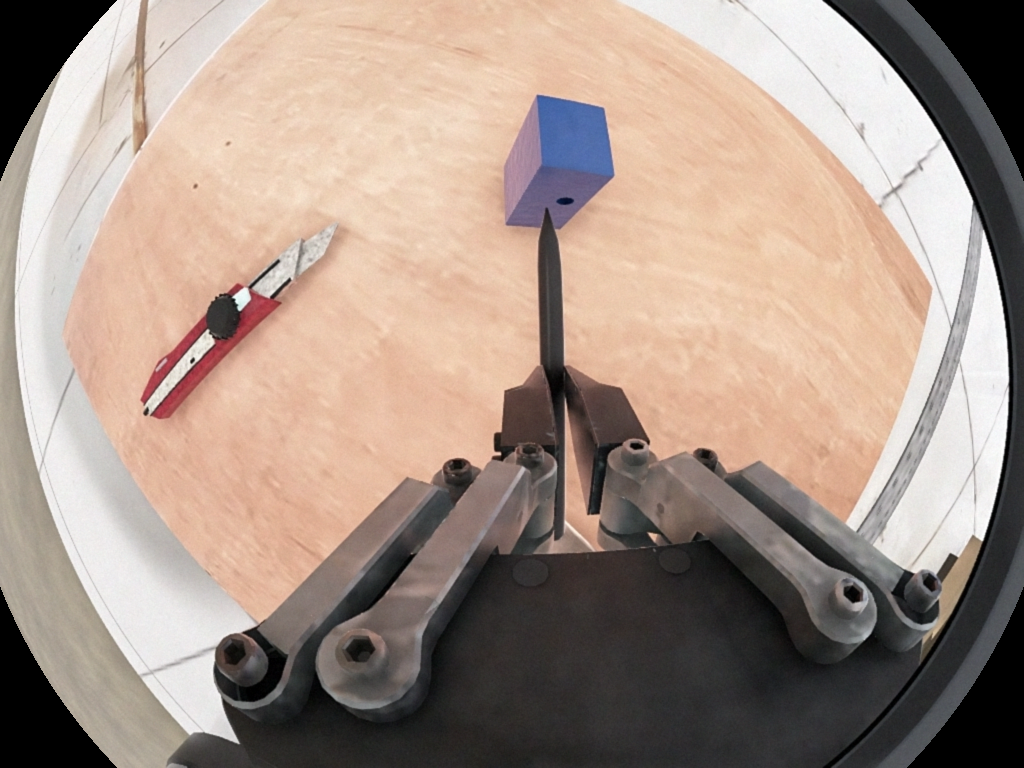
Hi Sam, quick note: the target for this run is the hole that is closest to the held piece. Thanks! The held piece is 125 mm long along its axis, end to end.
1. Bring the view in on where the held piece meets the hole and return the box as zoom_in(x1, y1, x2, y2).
zoom_in(480, 150, 610, 280)
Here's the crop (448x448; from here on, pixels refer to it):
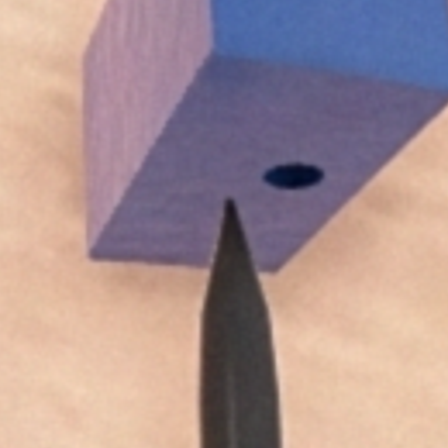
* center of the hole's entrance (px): [293, 176]
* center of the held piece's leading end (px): [229, 199]
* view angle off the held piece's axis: 66°
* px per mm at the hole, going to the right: 8.4
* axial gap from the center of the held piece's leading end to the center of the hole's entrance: 7 mm
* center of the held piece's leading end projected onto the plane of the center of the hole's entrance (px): [226, 141]
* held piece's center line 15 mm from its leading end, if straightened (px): [236, 324]
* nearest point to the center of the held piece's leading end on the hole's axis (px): [297, 232]
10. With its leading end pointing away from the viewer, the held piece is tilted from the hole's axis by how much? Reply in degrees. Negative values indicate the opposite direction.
0
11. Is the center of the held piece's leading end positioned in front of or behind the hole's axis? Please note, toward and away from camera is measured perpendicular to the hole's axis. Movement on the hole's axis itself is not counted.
in front
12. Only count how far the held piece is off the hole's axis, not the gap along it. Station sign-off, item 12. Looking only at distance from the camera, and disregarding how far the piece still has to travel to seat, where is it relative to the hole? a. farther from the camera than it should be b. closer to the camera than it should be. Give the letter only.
b
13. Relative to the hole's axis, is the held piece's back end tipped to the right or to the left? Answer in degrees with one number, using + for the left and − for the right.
0
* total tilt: 0°
